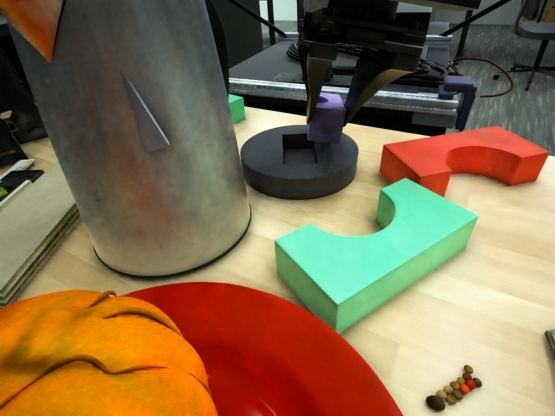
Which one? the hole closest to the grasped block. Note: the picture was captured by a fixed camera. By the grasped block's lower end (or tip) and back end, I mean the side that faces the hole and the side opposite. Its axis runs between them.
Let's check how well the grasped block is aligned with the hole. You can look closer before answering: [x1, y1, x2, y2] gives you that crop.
[270, 80, 410, 220]
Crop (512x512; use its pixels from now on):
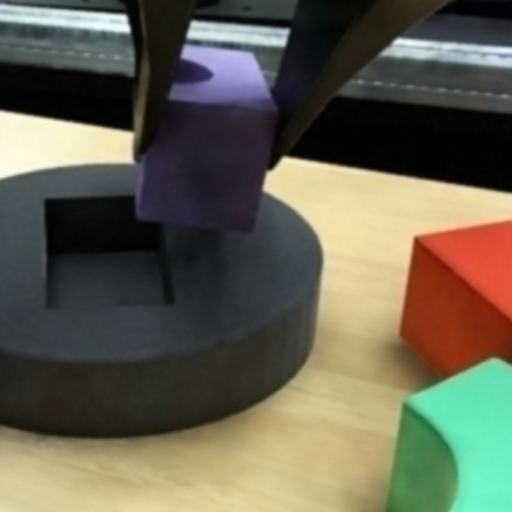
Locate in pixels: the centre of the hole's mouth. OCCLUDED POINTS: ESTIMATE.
[104, 247]
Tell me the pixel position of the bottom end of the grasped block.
[188, 187]
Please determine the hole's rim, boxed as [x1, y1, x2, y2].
[41, 194, 175, 309]
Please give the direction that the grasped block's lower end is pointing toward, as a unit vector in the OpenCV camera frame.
[-0.10, 0.85, 0.52]
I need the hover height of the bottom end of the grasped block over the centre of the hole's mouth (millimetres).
14.6
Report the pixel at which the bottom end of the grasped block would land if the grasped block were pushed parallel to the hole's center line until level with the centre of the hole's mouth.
[186, 228]
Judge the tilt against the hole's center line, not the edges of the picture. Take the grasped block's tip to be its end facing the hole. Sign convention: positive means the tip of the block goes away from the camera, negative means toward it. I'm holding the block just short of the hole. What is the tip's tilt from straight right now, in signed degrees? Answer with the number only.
-5.8
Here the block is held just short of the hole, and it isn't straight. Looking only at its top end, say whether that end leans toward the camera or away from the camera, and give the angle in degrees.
Away from the camera, 5.8°
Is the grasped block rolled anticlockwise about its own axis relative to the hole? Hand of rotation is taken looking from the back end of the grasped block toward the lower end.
no
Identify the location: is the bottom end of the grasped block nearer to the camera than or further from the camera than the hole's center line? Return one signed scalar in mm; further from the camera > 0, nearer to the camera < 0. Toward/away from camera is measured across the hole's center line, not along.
13.6
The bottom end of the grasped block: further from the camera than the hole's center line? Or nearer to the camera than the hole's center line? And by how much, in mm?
13.6 mm further
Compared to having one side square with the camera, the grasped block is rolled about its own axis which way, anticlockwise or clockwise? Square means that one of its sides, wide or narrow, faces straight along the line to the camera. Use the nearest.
anticlockwise
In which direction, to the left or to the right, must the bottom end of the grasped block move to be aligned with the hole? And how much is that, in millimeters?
27.3 mm left
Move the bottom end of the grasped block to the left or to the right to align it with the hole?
left
